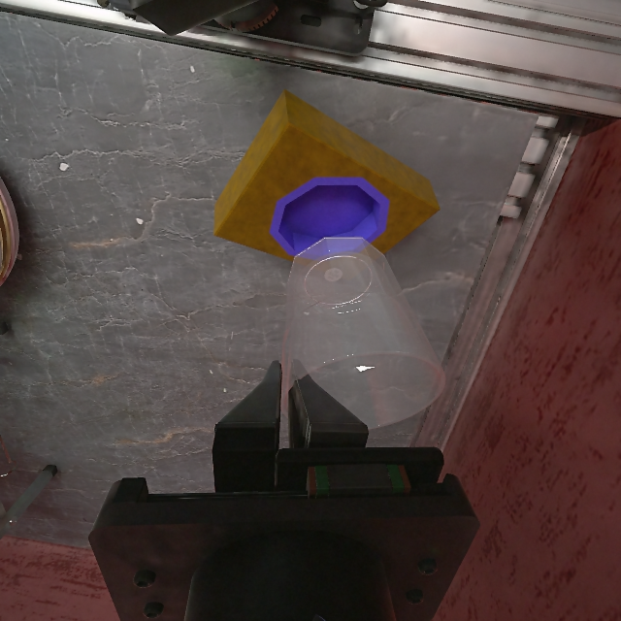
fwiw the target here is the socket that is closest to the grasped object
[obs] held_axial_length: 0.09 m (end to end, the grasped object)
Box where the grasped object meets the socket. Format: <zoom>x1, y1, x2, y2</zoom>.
<zoom>130, 180, 470, 520</zoom>
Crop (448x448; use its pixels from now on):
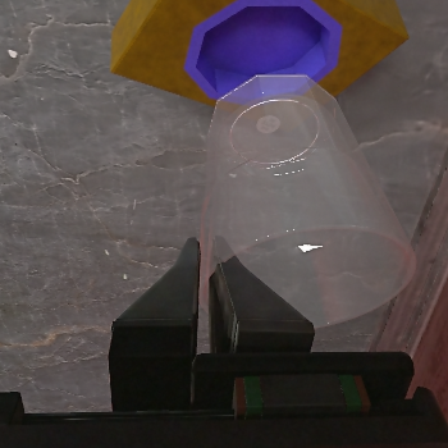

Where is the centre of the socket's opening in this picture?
(263, 57)

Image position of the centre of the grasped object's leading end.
(272, 123)

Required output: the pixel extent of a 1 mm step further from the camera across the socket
1.3

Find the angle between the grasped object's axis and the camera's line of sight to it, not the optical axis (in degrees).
45°

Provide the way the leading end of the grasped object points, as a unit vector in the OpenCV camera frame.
[-0.10, -0.76, 0.65]

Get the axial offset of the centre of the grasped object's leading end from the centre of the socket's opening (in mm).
39.4 mm

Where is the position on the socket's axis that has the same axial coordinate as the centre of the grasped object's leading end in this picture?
(274, 117)

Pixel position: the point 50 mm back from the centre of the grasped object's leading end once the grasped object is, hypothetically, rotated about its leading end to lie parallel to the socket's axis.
(288, 214)

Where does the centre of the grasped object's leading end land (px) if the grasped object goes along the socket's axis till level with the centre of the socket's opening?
(262, 63)

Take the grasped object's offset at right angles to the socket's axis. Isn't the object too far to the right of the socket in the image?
No

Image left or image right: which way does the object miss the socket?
Image left

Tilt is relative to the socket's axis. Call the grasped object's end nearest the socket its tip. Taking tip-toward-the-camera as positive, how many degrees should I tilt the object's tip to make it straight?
11 degrees

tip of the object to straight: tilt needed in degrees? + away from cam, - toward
-11°

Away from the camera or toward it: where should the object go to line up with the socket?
Toward it
